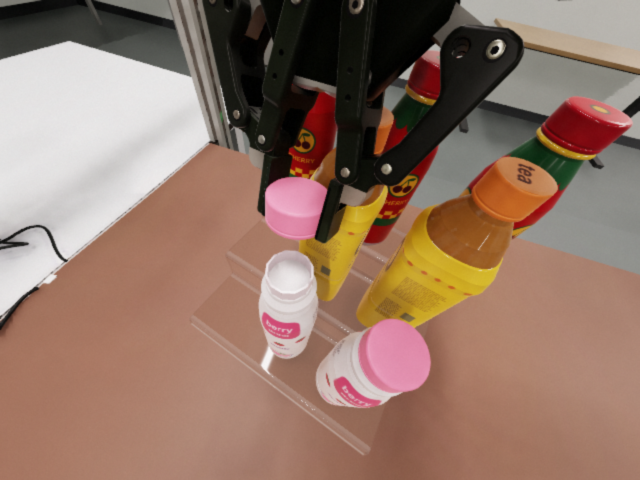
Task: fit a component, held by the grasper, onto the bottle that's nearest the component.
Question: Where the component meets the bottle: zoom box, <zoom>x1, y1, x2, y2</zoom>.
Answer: <zoom>220, 180, 370, 330</zoom>
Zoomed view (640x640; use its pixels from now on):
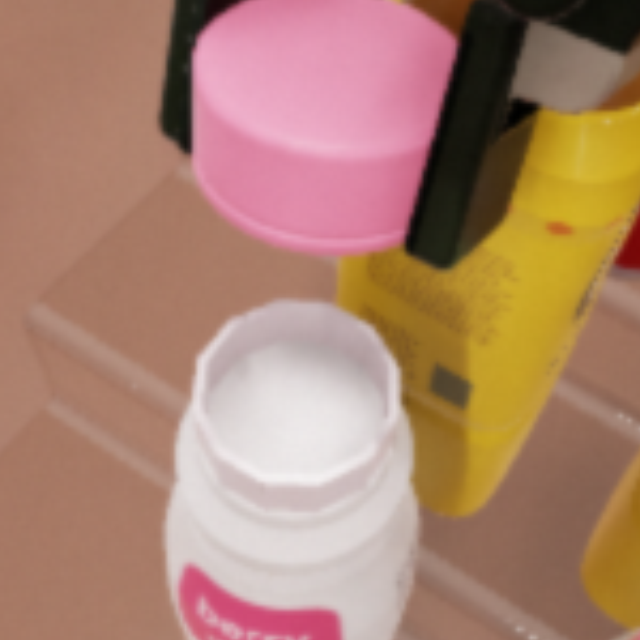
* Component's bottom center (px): (328, 164)
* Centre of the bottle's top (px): (298, 387)
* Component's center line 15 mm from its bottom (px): (335, 83)
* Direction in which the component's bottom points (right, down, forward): [-0.14, 0.69, 0.71]
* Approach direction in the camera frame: [-0.12, 0.57, 0.81]
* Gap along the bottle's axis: 30.6 mm
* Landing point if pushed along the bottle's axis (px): (321, 277)
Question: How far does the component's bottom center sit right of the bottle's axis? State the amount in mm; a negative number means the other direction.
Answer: 3.2
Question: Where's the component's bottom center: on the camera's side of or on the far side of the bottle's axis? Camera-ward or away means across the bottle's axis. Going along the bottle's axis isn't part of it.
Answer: Far side
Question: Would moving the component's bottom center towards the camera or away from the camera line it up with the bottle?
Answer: Towards
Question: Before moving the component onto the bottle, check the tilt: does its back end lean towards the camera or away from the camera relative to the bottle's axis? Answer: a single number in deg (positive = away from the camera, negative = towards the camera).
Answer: 9
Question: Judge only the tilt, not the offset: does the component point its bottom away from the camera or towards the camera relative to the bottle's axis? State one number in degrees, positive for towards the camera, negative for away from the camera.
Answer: 9
